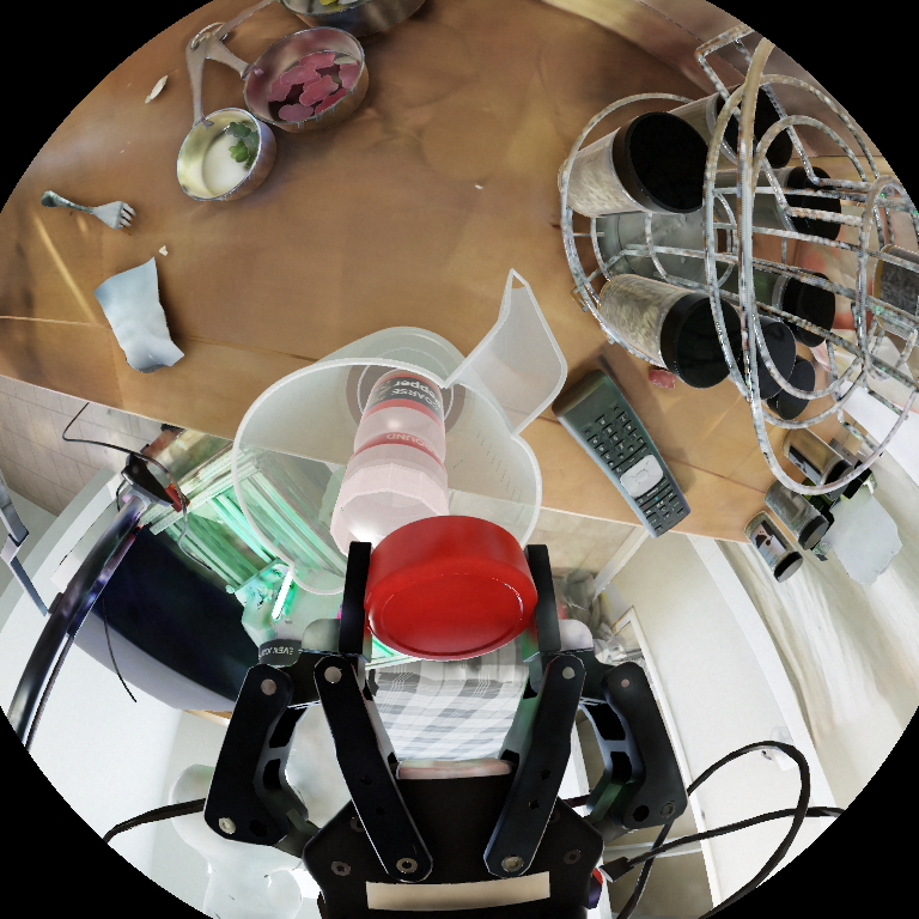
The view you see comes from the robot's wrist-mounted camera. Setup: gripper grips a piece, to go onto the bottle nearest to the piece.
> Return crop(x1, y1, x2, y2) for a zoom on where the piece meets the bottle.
crop(240, 350, 660, 770)
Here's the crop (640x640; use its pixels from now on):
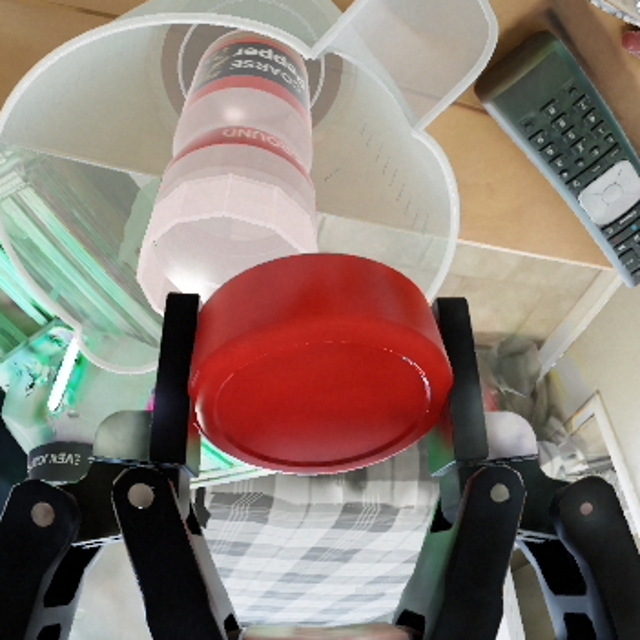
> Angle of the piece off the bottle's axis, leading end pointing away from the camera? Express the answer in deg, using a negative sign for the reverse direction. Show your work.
Leading end at (314, 345)
10 mm back along its center line: (317, 378)
If it were straight, that would be at (315, 381)
The difference has a component of 2.4 px nearer to the camera
At about 2.62 px/mm, that's 2.4 / 2.62 = 0.9 mm
Its rear end leans asin(0.9 / 10) = 5° that way, so its leading end points further from the camera
Answer: 5
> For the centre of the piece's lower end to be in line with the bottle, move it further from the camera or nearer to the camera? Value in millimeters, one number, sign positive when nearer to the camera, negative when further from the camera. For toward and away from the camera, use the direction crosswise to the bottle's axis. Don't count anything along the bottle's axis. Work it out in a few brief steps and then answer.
Leading end at (314, 345), bottle at (226, 284)
Gap along the axis ≈ 22.6 mm
Pushed straight on, it lands at (311, 275)
Its miss has a component of 13.7 px nearer to the camera
Scale that way ≈ 2.72 px/mm
Offset = 13.7 / 2.72 = 5.0 mm
Answer: -5.0
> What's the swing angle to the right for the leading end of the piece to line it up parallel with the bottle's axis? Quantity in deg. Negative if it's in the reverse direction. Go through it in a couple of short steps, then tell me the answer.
Leading end at (314, 345)
10 mm back along its center line: (317, 378)
If it were straight, that would be at (315, 381)
The difference has a component of 1.4 px to the right
At about 4.69 px/mm, that's 1.4 / 4.69 = 0.3 mm
Its rear end leans asin(0.3 / 10) = 2° that way, so its leading end points to the left
Answer: 2
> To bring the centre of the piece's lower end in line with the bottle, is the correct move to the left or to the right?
Left
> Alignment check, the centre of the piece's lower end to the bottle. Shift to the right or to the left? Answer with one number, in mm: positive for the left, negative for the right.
21.7
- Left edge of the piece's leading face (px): (192, 341)
